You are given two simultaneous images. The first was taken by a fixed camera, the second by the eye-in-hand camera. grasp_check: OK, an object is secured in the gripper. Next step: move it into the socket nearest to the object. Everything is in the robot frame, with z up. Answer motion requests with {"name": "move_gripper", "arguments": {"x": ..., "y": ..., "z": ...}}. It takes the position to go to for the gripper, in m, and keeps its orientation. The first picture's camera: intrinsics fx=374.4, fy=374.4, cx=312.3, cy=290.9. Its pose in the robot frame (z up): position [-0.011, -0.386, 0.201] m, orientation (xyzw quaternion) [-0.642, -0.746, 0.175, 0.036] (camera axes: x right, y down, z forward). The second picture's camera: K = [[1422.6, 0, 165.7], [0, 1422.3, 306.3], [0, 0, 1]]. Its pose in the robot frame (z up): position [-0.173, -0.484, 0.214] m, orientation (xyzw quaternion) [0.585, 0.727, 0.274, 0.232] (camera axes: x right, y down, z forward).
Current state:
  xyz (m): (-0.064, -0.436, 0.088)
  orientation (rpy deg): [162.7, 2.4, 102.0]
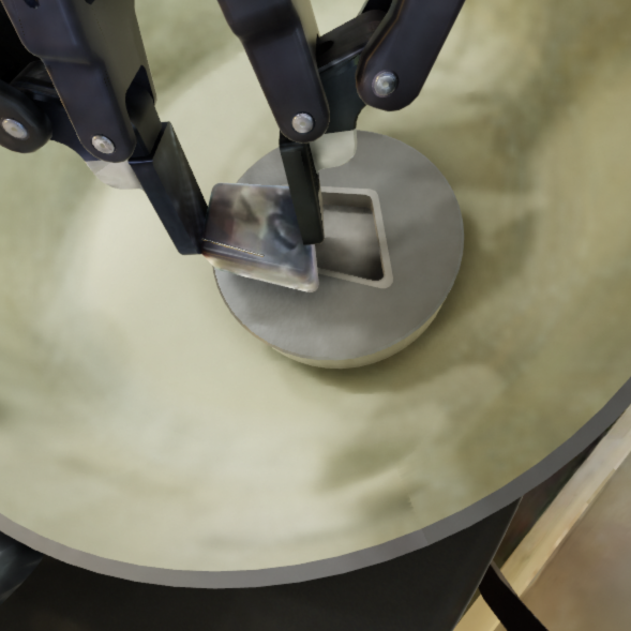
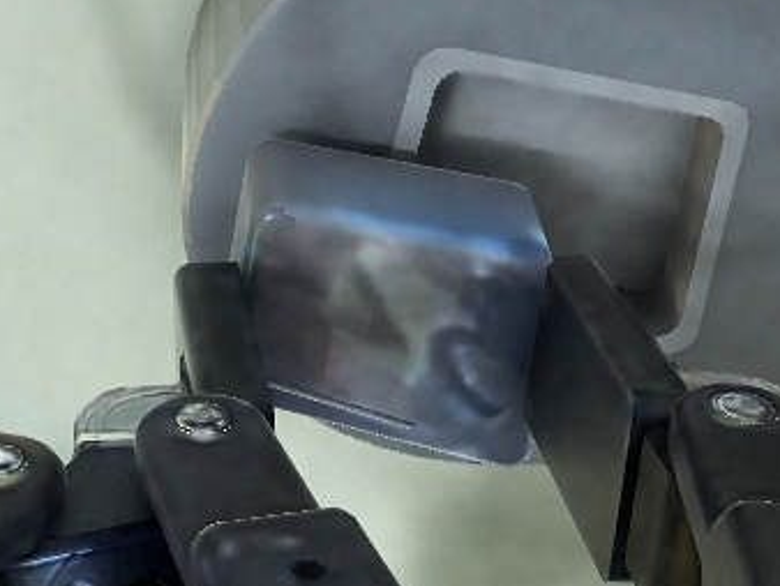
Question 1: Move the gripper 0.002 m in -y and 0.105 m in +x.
{"name": "move_gripper", "arguments": {"x": 0.041, "y": -0.438, "z": 0.088}}

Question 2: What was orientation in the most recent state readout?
[162.7, 2.4, 102.0]

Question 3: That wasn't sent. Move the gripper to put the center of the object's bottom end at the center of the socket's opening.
{"name": "move_gripper", "arguments": {"x": -0.074, "y": -0.415, "z": 0.083}}
